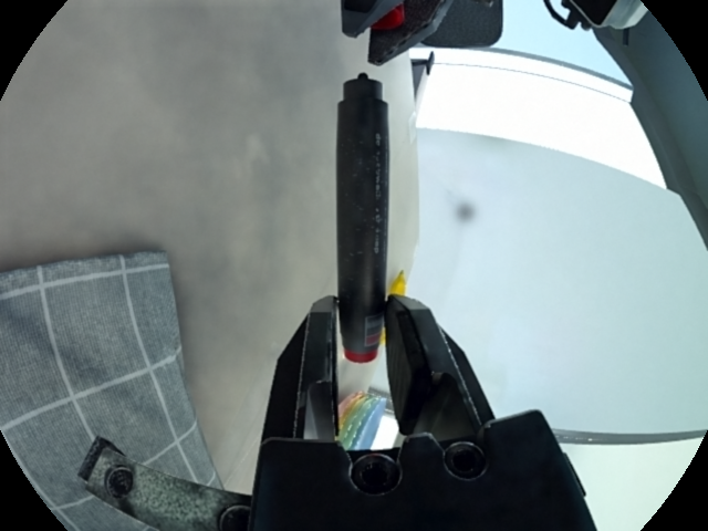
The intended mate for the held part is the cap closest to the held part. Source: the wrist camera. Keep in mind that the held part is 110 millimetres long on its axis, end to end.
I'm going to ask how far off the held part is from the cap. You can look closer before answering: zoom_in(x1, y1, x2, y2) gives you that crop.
zoom_in(240, 0, 520, 280)
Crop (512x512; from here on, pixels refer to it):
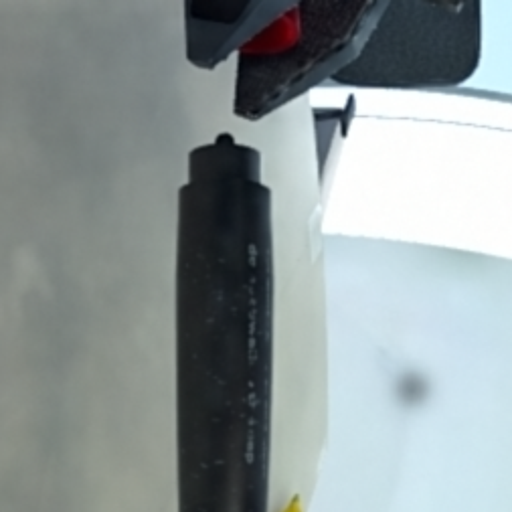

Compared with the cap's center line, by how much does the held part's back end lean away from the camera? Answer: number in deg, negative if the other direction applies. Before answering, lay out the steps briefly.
If it were straight, the held part would be seen about 66° from end-on
It's seen about 66° from end-on
Its back end leans 66 - 66 = 0°
=> 0

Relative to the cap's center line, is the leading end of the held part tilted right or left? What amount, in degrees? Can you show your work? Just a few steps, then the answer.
Leading end at [224, 132]
50 mm back along its center line: [224, 381]
If it were straight, that would be at [201, 380]
The difference has a component of 23.5 px right
At about 5.25 px/mm, that's 23.5 / 5.25 = 4.5 mm
Its back end leans asin(4.5 / 50) = 5° that way, so its leading end points left
=> Left, 5°

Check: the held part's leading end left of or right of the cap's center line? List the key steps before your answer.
Leading end at [224, 132], cap at [252, 30]
Gap along the axis ≈ 24.2 mm
Pushed straight in, it lands at [234, 37]
Its miss has a component of 16.7 px left
Scale that way ≈ 5.02 px/mm
Offset = 16.7 / 5.02 = 3.3 mm
=> Left

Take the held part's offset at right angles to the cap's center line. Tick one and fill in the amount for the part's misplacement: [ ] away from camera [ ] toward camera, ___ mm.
Away from camera, 3.4 mm

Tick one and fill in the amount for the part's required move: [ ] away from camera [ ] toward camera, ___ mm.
Toward camera, 3.4 mm
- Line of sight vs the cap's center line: 54°
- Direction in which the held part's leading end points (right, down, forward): [0.00, -0.96, -0.29]
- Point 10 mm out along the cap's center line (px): [248, 68]
